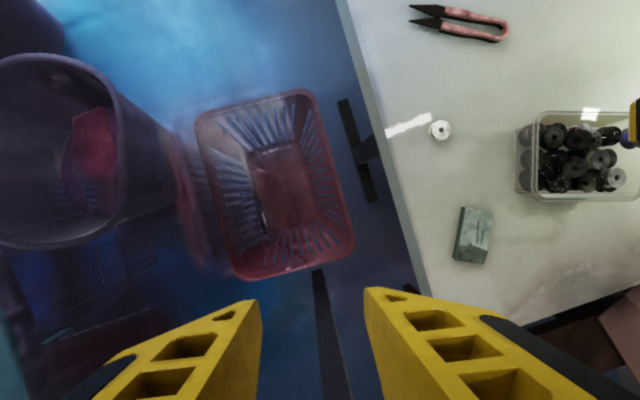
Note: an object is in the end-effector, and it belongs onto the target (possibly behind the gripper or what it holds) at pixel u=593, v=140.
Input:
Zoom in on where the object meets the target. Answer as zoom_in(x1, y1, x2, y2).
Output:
zoom_in(540, 90, 640, 190)
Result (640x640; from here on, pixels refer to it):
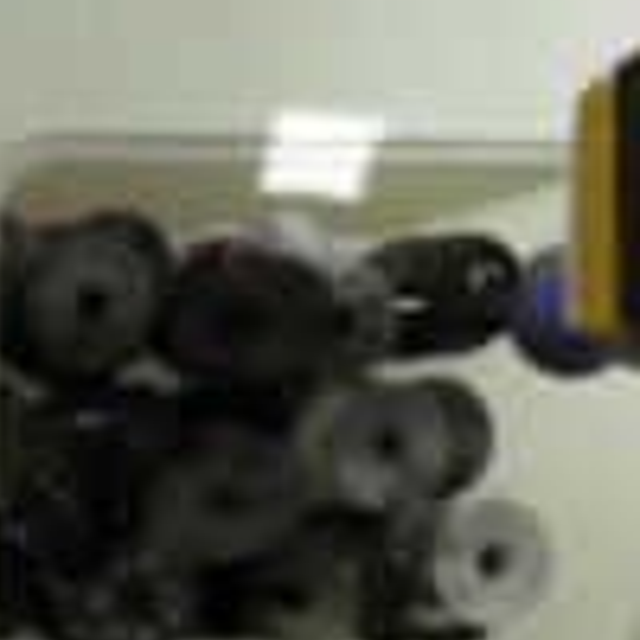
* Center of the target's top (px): x=342, y=320
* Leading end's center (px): x=573, y=309
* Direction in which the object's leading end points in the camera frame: [0.02, -0.03, 1.00]
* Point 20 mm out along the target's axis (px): x=478, y=297
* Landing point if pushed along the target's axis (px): x=361, y=343
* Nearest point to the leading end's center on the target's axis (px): x=552, y=284
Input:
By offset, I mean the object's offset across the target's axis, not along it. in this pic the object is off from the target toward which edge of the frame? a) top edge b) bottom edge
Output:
b
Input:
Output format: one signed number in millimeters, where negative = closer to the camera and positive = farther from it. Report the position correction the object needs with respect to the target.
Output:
-2.9
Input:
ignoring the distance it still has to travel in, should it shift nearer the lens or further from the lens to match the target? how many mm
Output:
nearer the lens, 2.9 mm
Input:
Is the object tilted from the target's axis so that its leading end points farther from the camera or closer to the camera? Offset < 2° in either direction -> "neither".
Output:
Farther
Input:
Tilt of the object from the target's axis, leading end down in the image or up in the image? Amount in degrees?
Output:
Down, 1°
